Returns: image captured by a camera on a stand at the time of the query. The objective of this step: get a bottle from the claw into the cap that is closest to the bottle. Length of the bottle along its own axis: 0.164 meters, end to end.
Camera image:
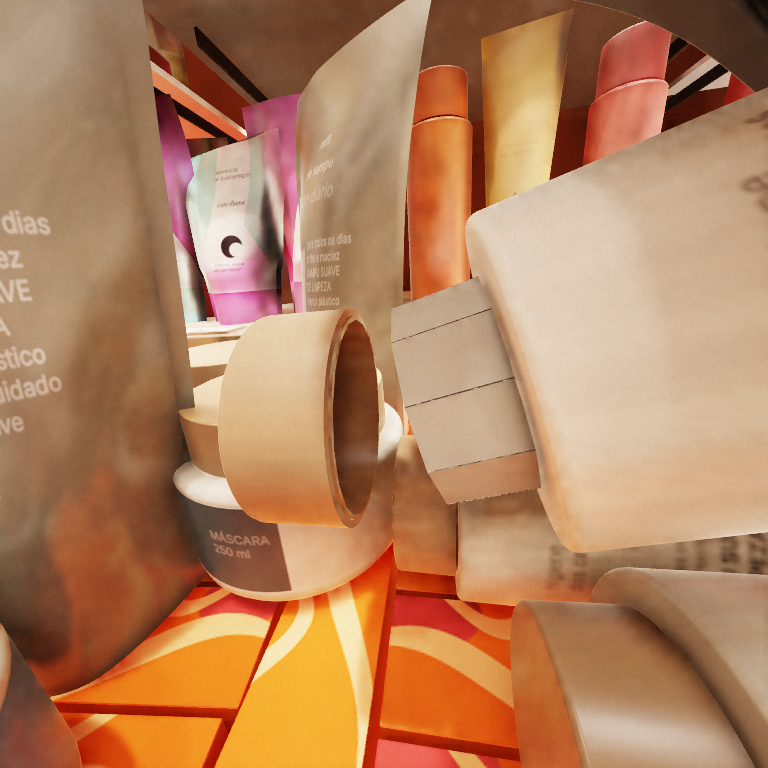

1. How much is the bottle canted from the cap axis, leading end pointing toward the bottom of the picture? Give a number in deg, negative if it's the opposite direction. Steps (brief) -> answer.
Leading end at [427, 401]
30 mm back along its center line: [592, 357]
If it were straight, that would be at [590, 398]
The difference has a component of 39.5 px toward the top of the picture
At about 5.55 px/mm, that's 39.5 / 5.55 = 7.1 mm
Its back end leans asin(7.1 / 30) = 14° that way, so its leading end points toward the bottom of the picture
=> +14
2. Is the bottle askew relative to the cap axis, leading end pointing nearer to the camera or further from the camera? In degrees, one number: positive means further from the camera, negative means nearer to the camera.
+9
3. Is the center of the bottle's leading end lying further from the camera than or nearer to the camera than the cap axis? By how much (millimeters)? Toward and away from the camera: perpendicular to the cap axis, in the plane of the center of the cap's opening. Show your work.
Leading end at [427, 401], cap at [362, 414]
Gap along the axis ≈ 14.4 mm
Pushed straight in, it lands at [357, 402]
Its miss has a component of 4.5 px nearer to the camera
Scale that way ≈ 1.09 px/mm
Offset = 4.5 / 1.09 = 4.1 mm
=> 4.1 mm nearer
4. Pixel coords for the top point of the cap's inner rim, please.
[361, 322]
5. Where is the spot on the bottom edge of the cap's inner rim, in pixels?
[363, 511]
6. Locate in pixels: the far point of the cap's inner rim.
[379, 413]
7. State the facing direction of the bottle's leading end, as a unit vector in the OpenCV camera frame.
[-0.92, 0.27, 0.29]
